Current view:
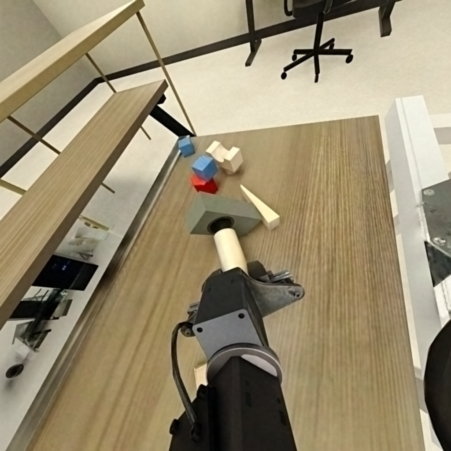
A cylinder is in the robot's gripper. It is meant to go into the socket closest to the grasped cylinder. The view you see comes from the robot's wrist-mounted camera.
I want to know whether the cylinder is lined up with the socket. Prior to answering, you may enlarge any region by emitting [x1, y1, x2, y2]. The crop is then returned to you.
[170, 190, 270, 290]
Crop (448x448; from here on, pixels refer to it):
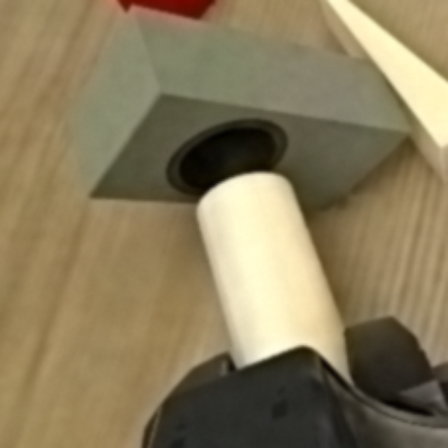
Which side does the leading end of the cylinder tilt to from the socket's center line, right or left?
Right
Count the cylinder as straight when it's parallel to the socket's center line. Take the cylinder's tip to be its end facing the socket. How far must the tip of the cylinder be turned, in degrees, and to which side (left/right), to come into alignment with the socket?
2.3 degrees, left
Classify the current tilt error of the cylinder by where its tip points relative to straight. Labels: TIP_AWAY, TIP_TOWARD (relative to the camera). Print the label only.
TIP_AWAY
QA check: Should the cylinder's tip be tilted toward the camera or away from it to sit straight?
The tip should be tilted 2.0° toward the camera.
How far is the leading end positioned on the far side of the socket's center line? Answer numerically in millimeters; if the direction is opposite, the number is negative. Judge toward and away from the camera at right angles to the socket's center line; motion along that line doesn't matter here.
6.4
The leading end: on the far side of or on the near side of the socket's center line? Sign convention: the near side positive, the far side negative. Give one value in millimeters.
-6.4
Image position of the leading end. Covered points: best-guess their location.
[244, 200]
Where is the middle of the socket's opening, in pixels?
[228, 159]
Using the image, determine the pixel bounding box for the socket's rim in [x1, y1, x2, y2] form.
[178, 127, 276, 189]
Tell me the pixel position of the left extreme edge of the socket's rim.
[179, 177]
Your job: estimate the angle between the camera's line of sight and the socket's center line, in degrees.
58.5 deg
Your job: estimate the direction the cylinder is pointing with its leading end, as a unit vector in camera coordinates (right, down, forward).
[-0.26, -0.80, 0.54]
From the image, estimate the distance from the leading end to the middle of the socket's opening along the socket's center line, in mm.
11.3 mm
